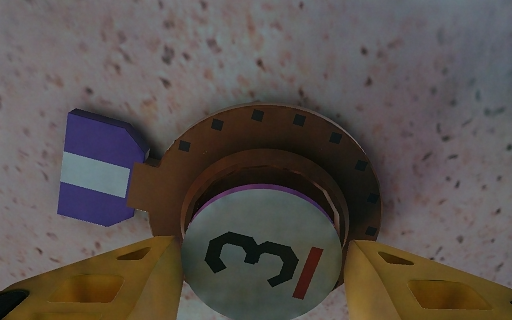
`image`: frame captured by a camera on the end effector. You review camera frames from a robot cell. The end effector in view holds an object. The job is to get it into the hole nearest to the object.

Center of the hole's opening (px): (264, 233)
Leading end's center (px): (261, 253)
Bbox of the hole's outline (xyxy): [191, 167, 337, 291]
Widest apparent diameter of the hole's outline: 147 px
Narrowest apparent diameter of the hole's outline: 124 px
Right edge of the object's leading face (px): (339, 254)
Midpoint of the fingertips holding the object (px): (261, 254)
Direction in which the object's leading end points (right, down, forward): [0.02, -0.37, 0.93]
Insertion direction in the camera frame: [0.02, -0.38, 0.92]
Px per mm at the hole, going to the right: 3.5
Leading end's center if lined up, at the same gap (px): (264, 260)
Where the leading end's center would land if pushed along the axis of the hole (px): (261, 227)

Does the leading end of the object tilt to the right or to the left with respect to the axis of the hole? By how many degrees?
0 degrees

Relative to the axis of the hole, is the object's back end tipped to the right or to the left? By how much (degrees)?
0 degrees

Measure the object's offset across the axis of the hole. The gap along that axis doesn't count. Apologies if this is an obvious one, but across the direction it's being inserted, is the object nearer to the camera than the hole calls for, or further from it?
nearer

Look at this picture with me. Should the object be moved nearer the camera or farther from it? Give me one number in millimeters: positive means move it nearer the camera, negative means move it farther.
-2.2 mm

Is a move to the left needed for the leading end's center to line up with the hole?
No

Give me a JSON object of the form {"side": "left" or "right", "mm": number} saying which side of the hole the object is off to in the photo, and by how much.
{"side": "left", "mm": 0.8}
